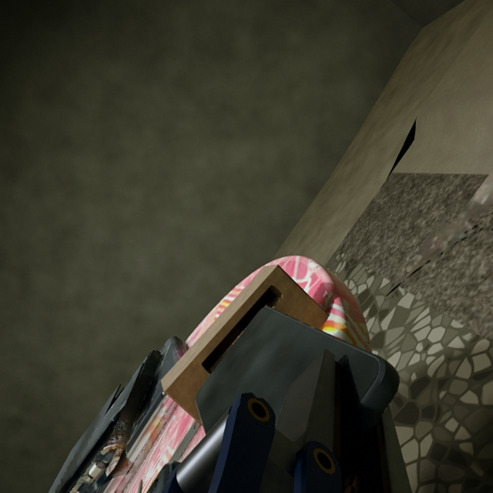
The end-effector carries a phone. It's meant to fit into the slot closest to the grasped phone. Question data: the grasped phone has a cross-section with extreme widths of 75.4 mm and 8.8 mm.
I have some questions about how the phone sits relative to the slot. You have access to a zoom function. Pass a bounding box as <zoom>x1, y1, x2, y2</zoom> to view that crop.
<zoom>70, 190, 330, 450</zoom>
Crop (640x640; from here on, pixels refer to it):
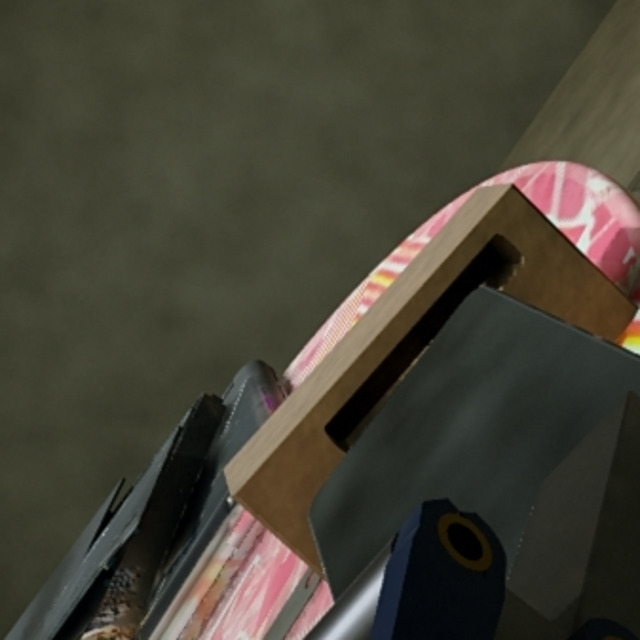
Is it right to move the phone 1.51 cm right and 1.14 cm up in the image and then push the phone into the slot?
No. Swing the phone's rear end 2° right and 4° up in the image, pivoting on its leading end. Turn it 5° clockwise, as seen from its rear end. Then make that move, and push it straight in.
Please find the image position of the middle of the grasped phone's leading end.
(403, 401)
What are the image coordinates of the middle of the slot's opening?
(427, 342)
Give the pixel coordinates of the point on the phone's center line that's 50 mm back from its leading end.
(444, 450)
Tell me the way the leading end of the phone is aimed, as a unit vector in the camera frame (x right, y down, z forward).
[-0.21, 0.02, 0.98]
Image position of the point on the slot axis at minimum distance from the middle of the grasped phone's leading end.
(458, 355)
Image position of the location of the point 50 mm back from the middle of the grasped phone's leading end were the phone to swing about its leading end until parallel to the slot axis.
(453, 435)
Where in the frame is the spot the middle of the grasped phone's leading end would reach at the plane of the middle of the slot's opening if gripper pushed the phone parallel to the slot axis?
(377, 383)
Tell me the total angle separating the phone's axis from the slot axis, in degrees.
4°
